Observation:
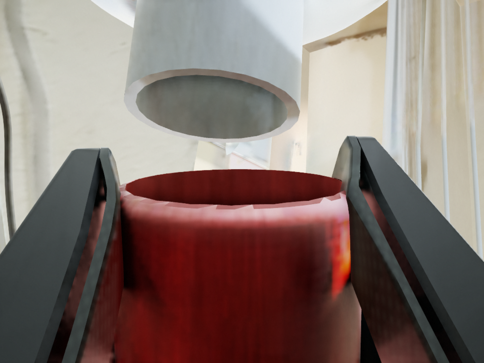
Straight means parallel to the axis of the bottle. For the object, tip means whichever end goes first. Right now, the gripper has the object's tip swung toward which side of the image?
Left
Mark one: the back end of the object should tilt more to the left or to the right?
left
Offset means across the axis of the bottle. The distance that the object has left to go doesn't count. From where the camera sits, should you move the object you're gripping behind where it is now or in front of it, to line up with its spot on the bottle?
Behind
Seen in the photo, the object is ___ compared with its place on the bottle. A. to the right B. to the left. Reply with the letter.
A
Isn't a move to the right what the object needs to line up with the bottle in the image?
No
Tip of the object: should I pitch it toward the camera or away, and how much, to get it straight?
Away, 26°
